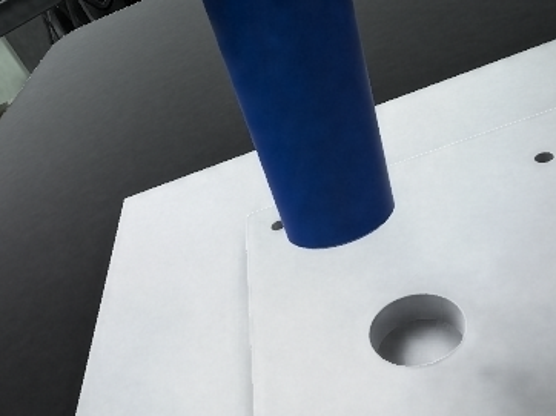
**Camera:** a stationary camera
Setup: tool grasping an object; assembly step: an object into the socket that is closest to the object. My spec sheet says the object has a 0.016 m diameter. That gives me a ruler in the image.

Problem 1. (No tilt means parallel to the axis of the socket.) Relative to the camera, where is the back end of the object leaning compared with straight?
Away from the camera

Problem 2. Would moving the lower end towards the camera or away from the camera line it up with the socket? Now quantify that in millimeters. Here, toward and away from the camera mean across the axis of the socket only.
0 mm
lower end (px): (340,221)
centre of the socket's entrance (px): (416,327)
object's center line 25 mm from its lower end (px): (284,25)
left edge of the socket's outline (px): (369,339)
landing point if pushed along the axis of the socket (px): (375,340)
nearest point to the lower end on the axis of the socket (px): (391,204)
